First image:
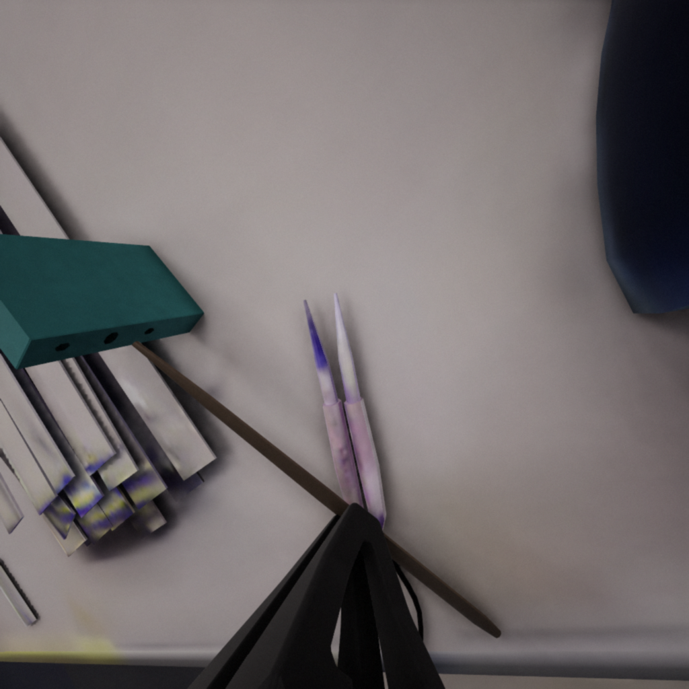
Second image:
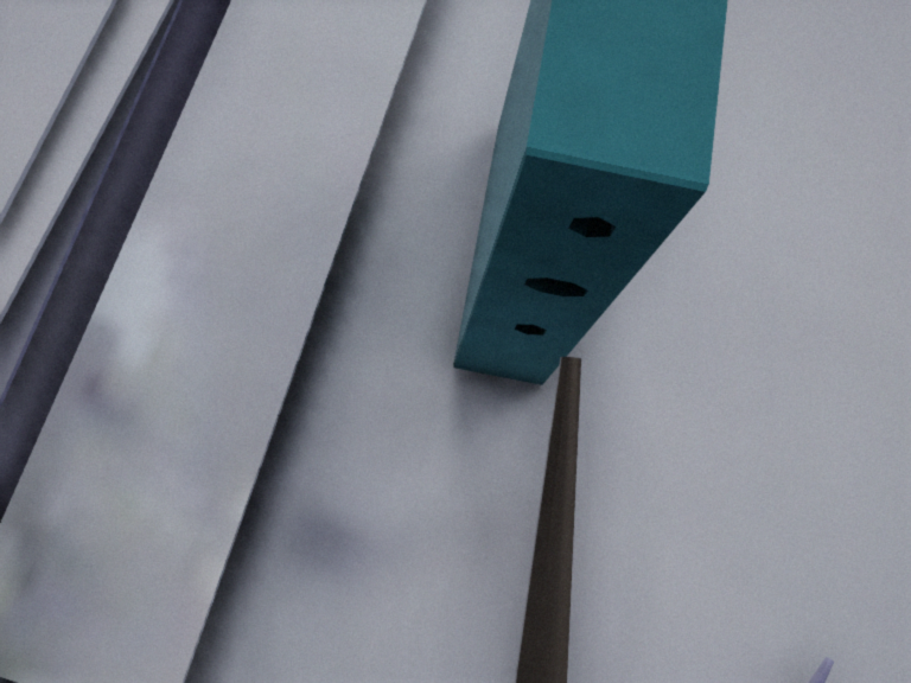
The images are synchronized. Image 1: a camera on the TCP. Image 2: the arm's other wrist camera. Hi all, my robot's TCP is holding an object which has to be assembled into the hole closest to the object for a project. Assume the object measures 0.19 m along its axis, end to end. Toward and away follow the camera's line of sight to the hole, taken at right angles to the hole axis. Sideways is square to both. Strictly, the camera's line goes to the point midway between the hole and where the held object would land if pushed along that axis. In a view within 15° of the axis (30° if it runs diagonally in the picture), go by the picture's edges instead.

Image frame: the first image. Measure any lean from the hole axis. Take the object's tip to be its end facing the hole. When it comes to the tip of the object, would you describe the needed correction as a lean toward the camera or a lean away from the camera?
Away
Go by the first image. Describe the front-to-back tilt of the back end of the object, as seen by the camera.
Leaning away from the camera
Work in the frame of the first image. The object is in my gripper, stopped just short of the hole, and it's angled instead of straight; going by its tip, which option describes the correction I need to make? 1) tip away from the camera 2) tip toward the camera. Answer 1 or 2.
1
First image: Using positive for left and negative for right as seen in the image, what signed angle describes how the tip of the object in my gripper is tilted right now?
12°
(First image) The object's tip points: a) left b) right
a
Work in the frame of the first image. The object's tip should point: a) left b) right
b
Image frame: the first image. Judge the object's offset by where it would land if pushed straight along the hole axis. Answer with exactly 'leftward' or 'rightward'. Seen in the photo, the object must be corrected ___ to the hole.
leftward
